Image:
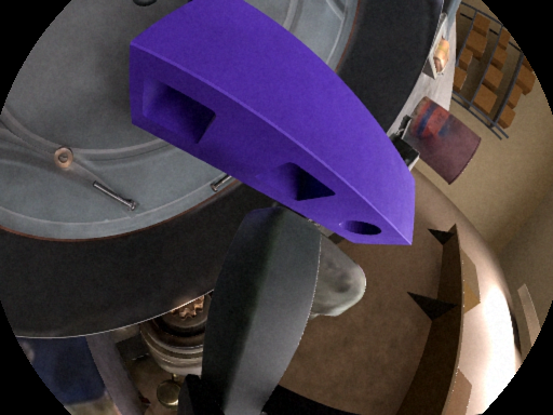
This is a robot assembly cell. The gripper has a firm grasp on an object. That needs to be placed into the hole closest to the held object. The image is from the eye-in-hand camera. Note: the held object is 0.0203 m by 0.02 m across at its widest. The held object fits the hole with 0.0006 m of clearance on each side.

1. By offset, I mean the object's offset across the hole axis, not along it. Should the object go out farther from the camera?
Yes
